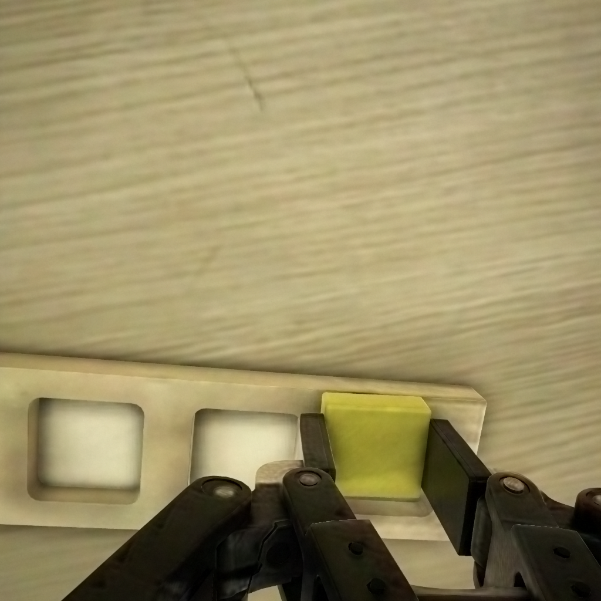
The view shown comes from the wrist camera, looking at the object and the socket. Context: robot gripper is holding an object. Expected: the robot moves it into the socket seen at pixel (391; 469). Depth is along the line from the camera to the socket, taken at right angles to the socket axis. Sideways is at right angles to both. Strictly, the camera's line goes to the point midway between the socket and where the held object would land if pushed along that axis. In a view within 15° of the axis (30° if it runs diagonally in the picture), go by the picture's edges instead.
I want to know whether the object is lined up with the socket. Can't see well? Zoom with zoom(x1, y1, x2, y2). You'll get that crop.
zoom(200, 250, 540, 590)
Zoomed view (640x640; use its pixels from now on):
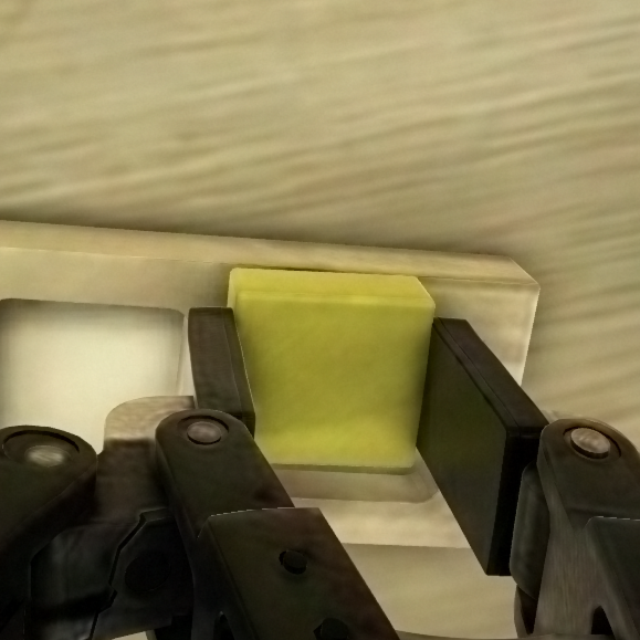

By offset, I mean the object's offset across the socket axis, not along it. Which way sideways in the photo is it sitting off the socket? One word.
left

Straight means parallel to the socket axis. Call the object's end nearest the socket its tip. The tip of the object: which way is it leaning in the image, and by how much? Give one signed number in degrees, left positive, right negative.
-1.8°

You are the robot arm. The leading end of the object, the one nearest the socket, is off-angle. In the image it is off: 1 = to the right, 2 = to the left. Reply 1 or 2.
1

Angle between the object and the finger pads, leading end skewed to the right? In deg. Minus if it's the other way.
-0.2

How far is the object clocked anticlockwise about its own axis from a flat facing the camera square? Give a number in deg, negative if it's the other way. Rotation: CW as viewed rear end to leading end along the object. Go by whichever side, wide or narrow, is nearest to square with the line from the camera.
-26.1

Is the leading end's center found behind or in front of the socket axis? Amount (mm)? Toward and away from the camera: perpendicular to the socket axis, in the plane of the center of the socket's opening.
20.0 mm in front

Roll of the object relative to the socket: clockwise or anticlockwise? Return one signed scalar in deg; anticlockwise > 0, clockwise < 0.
2.1

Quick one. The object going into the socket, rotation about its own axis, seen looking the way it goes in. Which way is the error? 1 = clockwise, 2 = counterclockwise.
2
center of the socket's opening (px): (360, 412)
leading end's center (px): (315, 351)
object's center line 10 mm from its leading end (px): (327, 380)
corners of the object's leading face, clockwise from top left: (229, 265), (417, 274), (397, 434), (215, 427)
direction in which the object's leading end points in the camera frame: [-0.06, -0.21, 0.97]
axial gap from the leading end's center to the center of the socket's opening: 9.1 mm
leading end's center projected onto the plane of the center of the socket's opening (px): (304, 328)
